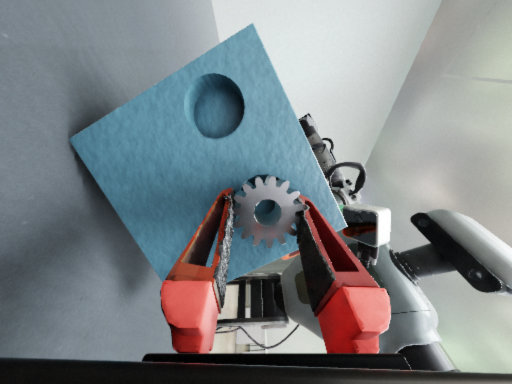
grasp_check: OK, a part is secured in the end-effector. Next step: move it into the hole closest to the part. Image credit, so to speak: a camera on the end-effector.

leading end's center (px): (264,204)
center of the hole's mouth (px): (264,202)
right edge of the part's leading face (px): (293,204)
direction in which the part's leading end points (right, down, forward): [-0.01, -0.11, 0.99]
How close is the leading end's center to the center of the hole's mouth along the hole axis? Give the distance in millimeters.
Hard to tell from nearly end-on: probably 0 to 10 mm. A look from the side would help.
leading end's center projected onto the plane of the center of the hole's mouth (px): (264,203)
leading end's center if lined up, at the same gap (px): (264,203)
